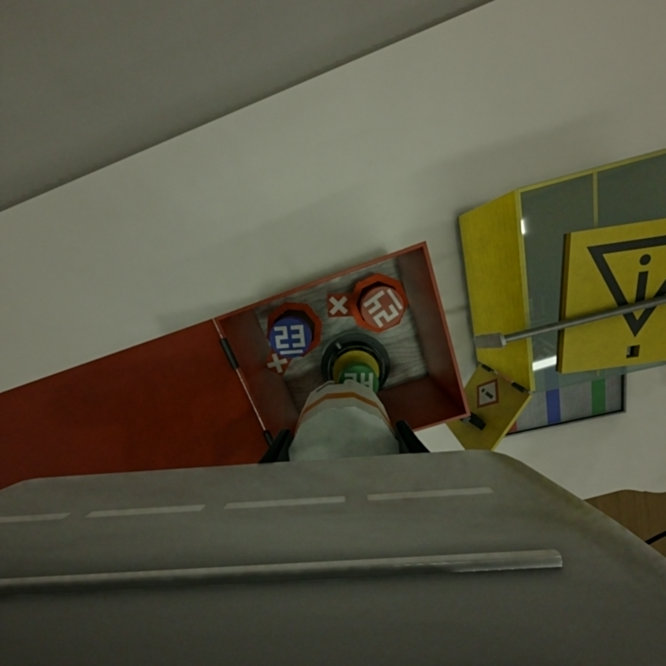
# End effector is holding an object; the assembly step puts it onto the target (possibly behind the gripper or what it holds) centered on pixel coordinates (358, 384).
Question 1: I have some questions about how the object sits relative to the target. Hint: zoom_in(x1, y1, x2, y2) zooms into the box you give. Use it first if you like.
zoom_in(280, 320, 450, 490)
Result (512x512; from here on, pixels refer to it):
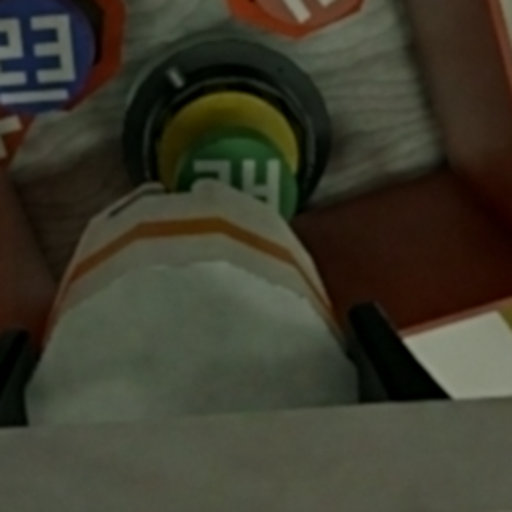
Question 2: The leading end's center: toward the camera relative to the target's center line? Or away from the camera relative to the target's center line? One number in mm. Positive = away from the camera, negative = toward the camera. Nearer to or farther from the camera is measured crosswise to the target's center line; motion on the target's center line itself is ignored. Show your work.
Leading end at (189, 299), target at (236, 195)
Gap along the axis ≈ 19.0 mm
Pushed straight on, it lands at (187, 260)
Its miss has a component of 59.1 px away from the camera
Scale that way ≈ 3.36 px/mm
Offset = 59.1 / 3.36 = 17.6 mm
Answer: +17.6
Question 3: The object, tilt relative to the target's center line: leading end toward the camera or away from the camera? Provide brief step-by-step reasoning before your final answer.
Leading end at (189, 299)
30 mm back along its center line: (191, 367)
If it were straight, that would be at (193, 379)
The difference has a component of 12.1 px toward the camera
At about 4.14 px/mm, that's 12.1 / 4.14 = 2.9 mm
Its back end leans asin(2.9 / 30) = 6° that way, so its leading end points away from the camera
Answer: Away
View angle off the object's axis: 27 degrees
